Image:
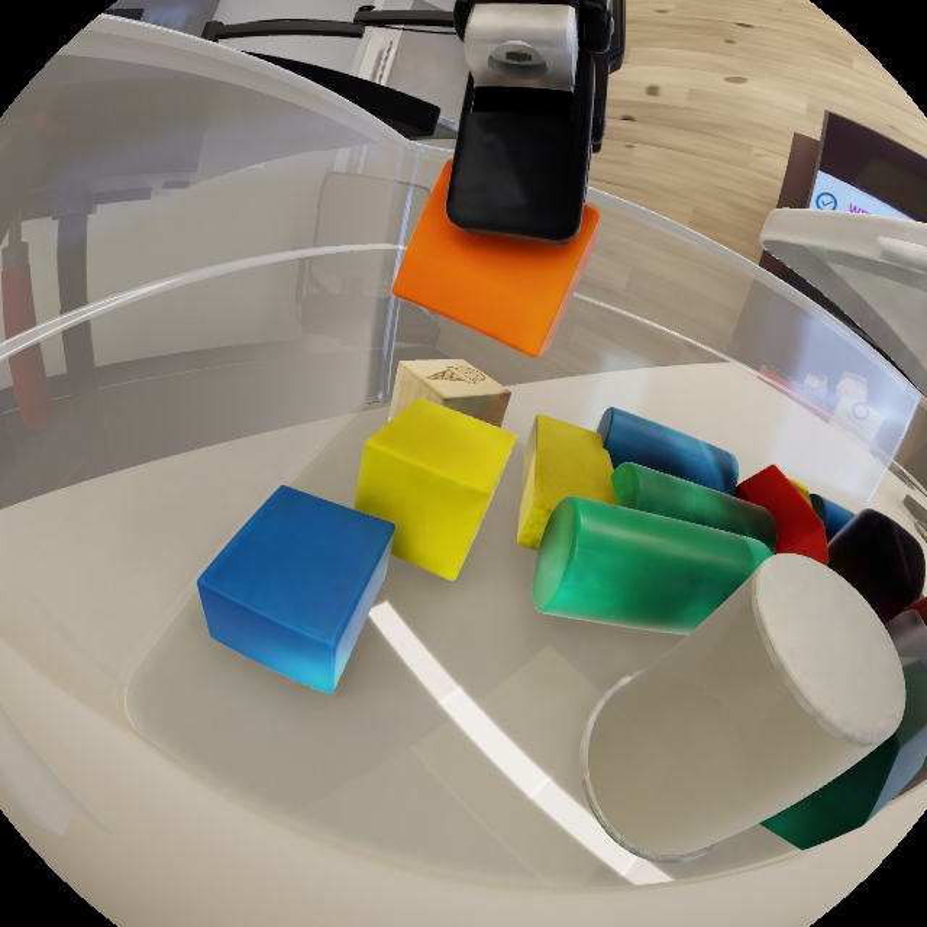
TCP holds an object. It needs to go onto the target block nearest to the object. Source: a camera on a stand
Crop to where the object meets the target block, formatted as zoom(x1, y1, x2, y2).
zoom(230, 170, 600, 540)
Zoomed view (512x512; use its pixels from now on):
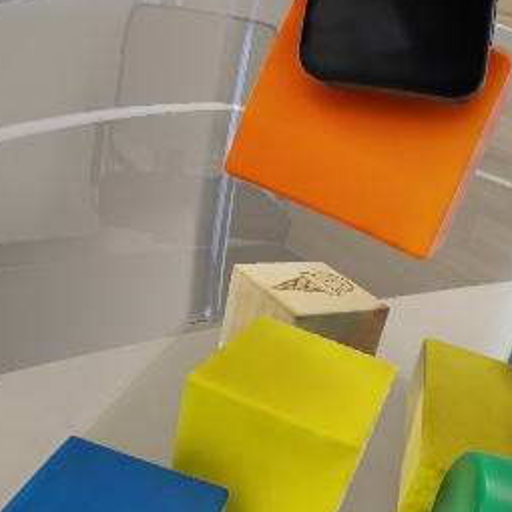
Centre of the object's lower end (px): [342, 214]
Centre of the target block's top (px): [303, 367]
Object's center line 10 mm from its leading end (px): [369, 156]
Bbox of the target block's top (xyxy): [183, 312, 400, 444]
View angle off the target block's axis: 61.4°
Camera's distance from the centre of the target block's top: 9.6 cm
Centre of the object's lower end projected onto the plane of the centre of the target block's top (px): [302, 367]

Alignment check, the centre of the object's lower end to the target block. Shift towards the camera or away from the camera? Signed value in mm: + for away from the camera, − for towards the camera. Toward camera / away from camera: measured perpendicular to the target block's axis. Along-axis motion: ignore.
0.0

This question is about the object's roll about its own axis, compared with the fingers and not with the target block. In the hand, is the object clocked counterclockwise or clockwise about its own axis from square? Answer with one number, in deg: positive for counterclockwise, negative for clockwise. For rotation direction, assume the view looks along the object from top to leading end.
0.1

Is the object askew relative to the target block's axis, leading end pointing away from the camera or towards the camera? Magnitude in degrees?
7.5° towards

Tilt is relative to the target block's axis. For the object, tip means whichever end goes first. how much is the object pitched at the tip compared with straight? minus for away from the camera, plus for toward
+7.5°

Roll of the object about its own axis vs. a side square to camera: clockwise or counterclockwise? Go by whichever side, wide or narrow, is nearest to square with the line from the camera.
Clockwise

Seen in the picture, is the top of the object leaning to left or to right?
right

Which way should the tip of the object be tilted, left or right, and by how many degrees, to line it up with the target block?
Right, 9.1 degrees

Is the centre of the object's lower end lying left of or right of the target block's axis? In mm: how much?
0.0 mm
